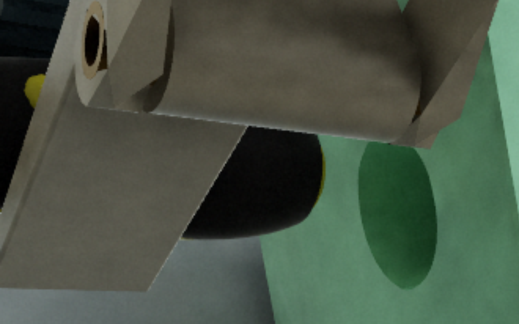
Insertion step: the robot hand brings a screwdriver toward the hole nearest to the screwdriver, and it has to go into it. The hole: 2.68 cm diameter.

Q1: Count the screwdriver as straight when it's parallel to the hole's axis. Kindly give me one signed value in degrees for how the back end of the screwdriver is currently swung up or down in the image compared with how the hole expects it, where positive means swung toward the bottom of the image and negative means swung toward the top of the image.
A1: -13°

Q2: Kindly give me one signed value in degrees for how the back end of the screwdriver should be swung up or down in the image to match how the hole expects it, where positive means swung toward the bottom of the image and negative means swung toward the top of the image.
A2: +13°

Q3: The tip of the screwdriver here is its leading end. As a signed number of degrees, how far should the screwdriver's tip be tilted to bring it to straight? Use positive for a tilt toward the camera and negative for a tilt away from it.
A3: +6°

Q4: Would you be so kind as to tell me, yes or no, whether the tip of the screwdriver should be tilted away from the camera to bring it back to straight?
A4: No

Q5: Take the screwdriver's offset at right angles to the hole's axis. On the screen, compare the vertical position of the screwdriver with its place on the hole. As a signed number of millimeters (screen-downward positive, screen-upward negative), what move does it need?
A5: +7 mm

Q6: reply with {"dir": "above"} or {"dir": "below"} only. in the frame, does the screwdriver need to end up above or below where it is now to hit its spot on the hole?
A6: {"dir": "below"}

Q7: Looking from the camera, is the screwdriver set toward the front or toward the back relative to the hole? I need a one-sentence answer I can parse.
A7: It is set toward the front.

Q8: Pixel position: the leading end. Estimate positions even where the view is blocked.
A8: [315, 176]

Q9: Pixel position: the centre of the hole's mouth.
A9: [395, 210]

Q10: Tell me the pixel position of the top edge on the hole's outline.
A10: [383, 128]

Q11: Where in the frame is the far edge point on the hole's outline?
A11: [359, 214]

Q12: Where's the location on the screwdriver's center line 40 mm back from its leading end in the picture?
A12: [53, 140]

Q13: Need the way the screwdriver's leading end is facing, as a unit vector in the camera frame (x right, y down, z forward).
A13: [0.77, 0.06, 0.64]

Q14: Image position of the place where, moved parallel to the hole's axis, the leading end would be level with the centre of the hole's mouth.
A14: [391, 166]

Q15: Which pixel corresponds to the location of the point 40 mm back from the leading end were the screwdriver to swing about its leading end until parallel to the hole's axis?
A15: [49, 211]
